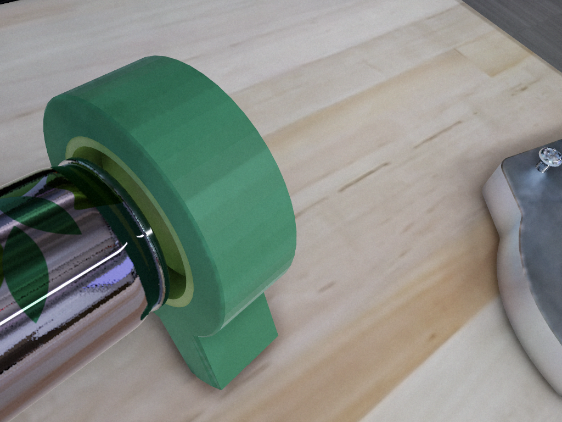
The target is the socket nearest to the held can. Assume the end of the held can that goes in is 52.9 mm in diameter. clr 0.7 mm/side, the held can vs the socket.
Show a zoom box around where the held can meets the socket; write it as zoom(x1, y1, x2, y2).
zoom(0, 110, 310, 420)
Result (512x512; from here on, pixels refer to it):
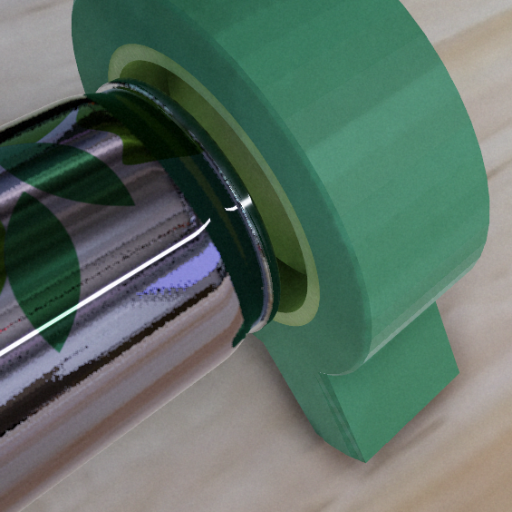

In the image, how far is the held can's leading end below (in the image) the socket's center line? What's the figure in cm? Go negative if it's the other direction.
0.00

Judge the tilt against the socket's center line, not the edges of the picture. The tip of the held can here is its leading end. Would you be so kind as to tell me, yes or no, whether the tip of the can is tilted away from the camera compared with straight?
Yes

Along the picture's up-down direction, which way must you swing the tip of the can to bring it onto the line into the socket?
Upward
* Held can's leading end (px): x=187, y=206
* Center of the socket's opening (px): x=208, y=193
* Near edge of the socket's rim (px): x=257, y=162
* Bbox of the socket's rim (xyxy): [118, 60, 307, 312]
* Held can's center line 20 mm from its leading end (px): x=88, y=265
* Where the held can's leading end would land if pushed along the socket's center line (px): x=209, y=193
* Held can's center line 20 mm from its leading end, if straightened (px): x=89, y=270
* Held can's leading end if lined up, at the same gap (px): x=187, y=206
